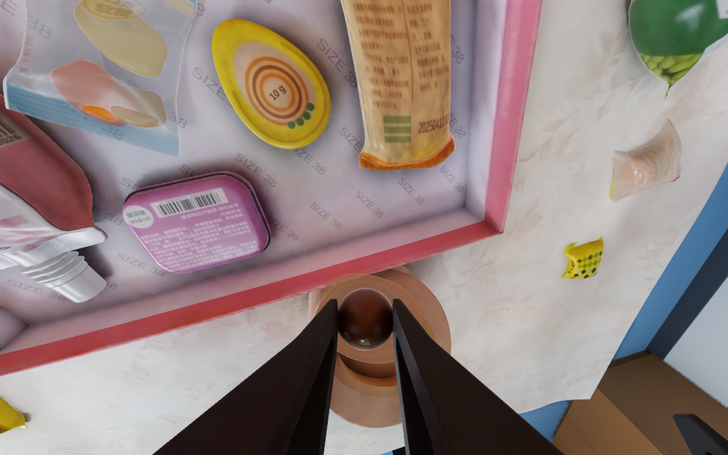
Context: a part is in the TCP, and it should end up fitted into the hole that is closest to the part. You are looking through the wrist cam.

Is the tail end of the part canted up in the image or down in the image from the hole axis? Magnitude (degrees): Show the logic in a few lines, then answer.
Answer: Leading end at (369, 314)
10 mm back along its center line: (369, 315)
If it were straight, that would be at (373, 318)
The difference has a component of 2.6 px up in the image
At about 2.38 px/mm, that's 2.6 / 2.38 = 1.1 mm
Its tail end leans asin(1.1 / 10) = 6° that way, so its leading end points down in the image
Answer: 6 degrees up
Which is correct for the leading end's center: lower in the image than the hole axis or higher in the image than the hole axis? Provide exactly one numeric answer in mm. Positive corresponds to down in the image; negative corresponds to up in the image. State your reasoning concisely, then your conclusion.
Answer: Leading end at (369, 314), hole at (382, 344)
Gap along the axis ≈ 21.0 mm
Pushed straight in, it lands at (362, 308)
Its miss has a component of 36.6 px up in the image
Scale that way ≈ 1.88 px/mm
Offset = 36.6 / 1.88 = 19.5 mm
Answer: -19.5
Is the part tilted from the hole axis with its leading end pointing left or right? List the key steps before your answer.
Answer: Leading end at (369, 314)
10 mm back along its center line: (369, 315)
If it were straight, that would be at (373, 318)
The difference has a component of 4.3 px left
At about 2.22 px/mm, that's 4.3 / 2.22 = 1.9 mm
Its tail end leans asin(1.9 / 10) = 11° that way, so its leading end points right
Answer: right
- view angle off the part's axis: 3 degrees
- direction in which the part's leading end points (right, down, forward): [0.02, 0.29, 0.96]
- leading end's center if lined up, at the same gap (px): (393, 356)
